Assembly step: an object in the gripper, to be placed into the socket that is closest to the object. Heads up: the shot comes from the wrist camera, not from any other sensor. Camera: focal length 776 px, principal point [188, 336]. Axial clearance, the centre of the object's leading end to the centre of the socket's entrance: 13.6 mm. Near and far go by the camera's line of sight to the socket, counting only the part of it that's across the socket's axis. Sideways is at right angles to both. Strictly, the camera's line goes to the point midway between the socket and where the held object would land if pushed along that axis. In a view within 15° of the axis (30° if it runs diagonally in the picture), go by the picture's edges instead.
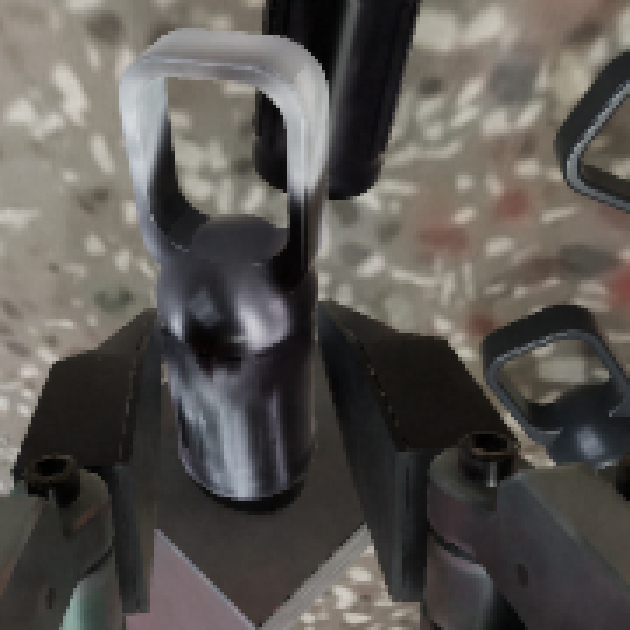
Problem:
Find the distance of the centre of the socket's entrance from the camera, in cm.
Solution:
17.4 cm
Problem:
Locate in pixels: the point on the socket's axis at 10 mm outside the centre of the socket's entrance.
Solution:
[258, 429]
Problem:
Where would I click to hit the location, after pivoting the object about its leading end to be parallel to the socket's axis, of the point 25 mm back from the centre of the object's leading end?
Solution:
[284, 359]
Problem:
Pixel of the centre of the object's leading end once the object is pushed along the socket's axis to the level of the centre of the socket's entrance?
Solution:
[231, 483]
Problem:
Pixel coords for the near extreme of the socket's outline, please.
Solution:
[225, 506]
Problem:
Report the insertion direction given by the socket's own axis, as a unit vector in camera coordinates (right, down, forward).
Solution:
[-0.21, 0.70, 0.68]
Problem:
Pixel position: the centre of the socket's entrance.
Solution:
[246, 457]
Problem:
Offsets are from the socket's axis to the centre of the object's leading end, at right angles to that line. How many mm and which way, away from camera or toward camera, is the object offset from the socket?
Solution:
8.3 mm toward the camera.
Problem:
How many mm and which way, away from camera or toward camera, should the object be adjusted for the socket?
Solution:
8.3 mm away from the camera.
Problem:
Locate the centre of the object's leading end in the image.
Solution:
[247, 444]
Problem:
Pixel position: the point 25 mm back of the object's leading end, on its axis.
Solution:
[242, 354]
